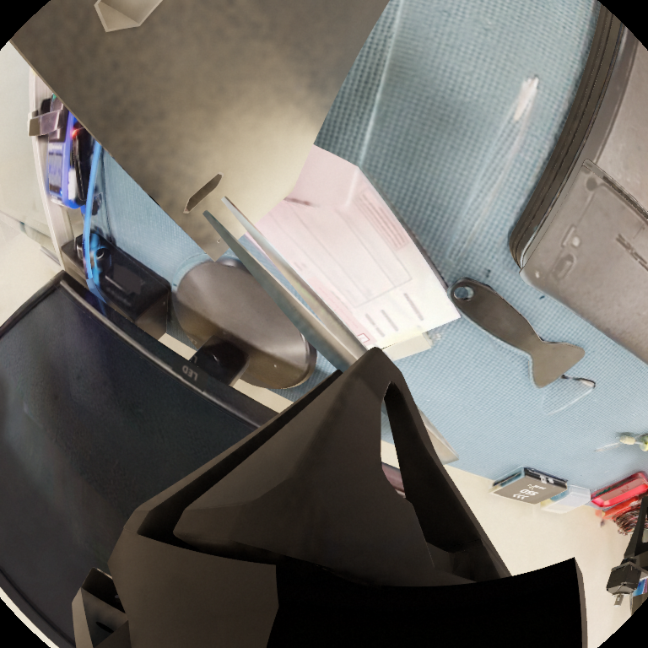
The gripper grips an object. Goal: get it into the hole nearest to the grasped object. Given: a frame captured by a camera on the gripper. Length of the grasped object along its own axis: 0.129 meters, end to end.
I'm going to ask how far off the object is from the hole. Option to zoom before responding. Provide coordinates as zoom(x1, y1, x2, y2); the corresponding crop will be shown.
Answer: zoom(140, 140, 280, 280)
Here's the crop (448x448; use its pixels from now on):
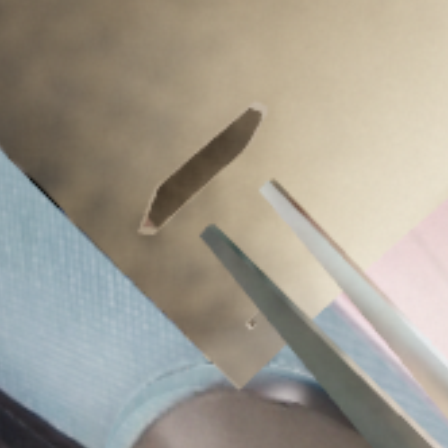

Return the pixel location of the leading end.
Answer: (235, 205)

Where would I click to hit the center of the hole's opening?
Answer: (201, 168)

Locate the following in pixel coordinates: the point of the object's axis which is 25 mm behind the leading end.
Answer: (403, 388)

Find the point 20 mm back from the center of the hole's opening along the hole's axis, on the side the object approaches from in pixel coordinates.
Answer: (337, 306)

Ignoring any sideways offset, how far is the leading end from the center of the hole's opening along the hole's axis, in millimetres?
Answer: 5.3 mm

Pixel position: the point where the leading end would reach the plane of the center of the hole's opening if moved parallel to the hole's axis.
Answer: (201, 170)

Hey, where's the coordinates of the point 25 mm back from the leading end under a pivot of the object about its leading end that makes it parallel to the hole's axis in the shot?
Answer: (409, 383)

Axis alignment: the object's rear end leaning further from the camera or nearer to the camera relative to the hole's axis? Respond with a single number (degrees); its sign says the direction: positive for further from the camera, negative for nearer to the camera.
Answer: -3

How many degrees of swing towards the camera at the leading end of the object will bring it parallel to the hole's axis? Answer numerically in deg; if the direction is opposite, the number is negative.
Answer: +3

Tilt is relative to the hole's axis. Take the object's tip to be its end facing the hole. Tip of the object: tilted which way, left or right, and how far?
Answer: 2° to the right
